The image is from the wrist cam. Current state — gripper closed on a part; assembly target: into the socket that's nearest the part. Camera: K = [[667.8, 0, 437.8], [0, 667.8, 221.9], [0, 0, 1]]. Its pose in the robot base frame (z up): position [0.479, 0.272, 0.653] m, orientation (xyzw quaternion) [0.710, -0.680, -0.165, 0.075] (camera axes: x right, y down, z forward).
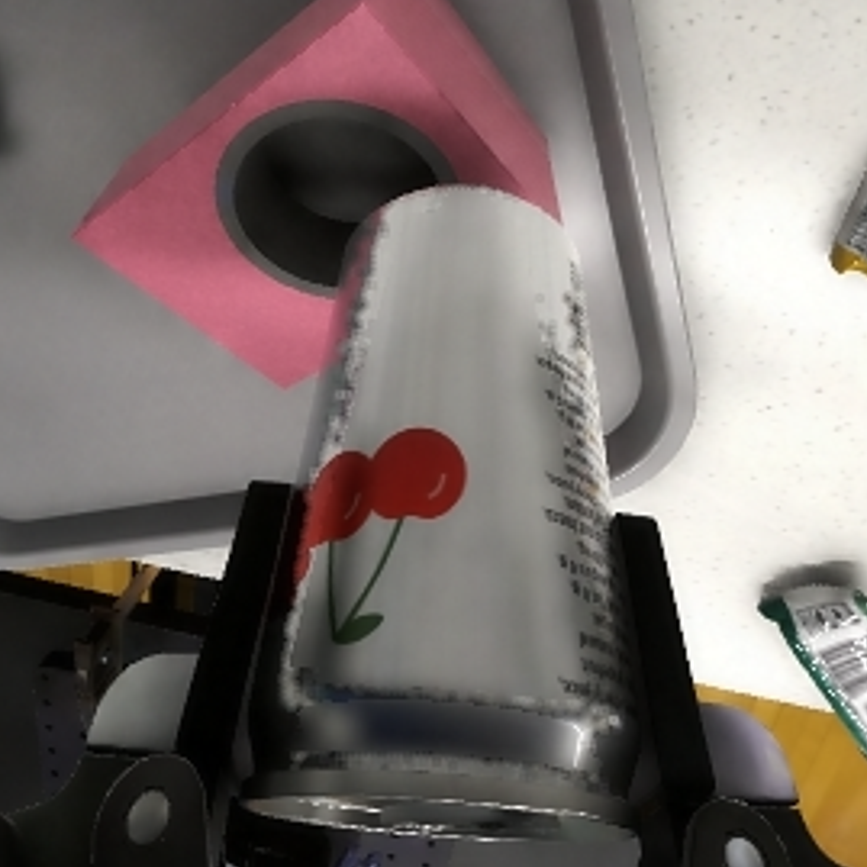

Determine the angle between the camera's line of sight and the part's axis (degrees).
47
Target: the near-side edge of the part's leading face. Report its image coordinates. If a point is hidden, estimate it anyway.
[477, 182]
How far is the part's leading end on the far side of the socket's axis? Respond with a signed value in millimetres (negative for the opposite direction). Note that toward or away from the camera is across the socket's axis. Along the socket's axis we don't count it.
-12.3
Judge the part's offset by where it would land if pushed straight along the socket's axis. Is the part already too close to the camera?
Yes
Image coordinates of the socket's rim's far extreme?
[335, 287]
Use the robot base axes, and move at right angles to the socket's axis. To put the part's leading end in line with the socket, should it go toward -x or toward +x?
-x
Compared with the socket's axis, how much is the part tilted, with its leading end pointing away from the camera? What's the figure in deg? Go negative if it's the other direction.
-7
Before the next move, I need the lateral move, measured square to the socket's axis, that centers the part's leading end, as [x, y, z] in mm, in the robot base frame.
[-7.8, 35.0, 1.4]
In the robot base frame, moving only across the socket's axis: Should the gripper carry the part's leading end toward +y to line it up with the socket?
Yes
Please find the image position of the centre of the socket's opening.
[340, 211]
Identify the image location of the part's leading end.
[461, 254]
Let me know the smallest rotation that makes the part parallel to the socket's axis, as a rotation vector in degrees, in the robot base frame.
[1, 7, 1]
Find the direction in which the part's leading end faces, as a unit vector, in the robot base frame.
[0.42, 0.07, -0.90]
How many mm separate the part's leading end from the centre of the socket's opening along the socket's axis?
27.5 mm
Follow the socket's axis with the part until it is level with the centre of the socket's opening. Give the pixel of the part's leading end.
[461, 191]
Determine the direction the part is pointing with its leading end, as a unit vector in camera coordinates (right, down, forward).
[0.05, -0.70, 0.71]
